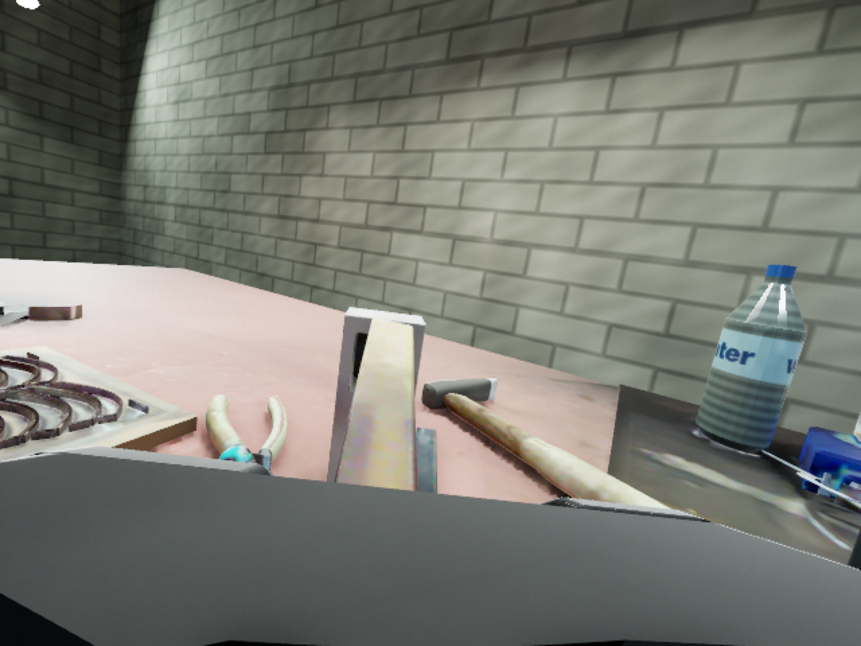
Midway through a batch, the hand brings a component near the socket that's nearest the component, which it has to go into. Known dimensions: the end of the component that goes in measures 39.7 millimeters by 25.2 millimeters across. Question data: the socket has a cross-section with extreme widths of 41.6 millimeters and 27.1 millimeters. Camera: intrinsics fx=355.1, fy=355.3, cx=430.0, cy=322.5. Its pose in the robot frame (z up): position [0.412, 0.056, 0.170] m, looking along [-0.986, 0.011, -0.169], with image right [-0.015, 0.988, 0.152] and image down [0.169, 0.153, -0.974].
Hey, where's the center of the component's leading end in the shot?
[386, 349]
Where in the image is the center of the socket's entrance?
[372, 364]
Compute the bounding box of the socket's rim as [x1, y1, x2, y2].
[348, 332, 396, 395]
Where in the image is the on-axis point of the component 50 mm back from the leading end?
[380, 396]
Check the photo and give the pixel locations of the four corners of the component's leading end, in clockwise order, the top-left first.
[373, 315], [413, 325], [398, 379], [360, 371]
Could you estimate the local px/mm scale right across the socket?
1.5
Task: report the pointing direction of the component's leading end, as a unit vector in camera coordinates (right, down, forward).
[-0.06, -0.40, 0.92]
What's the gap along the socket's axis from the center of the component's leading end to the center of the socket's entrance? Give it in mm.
Hard to tell at this size: about 10 to 36 mm. A closer look would settle it.
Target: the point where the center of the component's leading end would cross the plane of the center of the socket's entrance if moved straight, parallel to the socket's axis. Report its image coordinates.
[386, 341]
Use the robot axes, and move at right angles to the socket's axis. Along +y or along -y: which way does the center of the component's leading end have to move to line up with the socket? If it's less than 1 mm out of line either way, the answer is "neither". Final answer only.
-y
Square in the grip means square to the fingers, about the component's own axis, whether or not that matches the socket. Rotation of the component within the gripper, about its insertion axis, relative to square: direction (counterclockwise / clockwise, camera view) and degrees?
clockwise, 3.3°
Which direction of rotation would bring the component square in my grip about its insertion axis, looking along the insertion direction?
Counterclockwise
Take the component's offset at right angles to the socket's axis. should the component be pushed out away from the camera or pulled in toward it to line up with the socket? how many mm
pushed out away from the camera, 16 mm
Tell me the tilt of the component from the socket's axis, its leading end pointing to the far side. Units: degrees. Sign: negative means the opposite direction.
-12.8
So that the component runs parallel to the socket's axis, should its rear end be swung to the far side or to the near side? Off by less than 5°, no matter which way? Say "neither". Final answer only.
near side
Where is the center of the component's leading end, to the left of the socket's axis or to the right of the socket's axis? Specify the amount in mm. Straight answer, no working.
right, 8 mm
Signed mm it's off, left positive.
-8 mm
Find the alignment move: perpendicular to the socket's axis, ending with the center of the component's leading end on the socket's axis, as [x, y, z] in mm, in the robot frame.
[1.0, -7.2, -16.8]
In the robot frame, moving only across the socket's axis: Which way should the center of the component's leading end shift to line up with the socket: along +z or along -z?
-z
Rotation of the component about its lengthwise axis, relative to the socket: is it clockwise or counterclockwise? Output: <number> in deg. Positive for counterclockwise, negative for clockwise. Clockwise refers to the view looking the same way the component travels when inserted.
-6.1
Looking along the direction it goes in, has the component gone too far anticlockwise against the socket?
No
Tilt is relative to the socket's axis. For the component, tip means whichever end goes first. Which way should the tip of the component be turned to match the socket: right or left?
Left
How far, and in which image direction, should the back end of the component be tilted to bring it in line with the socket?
2.3° to the right
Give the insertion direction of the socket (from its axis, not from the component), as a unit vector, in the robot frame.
[-0.99, -0.14, 0.00]
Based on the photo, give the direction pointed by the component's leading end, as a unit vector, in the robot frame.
[-0.97, -0.11, 0.22]
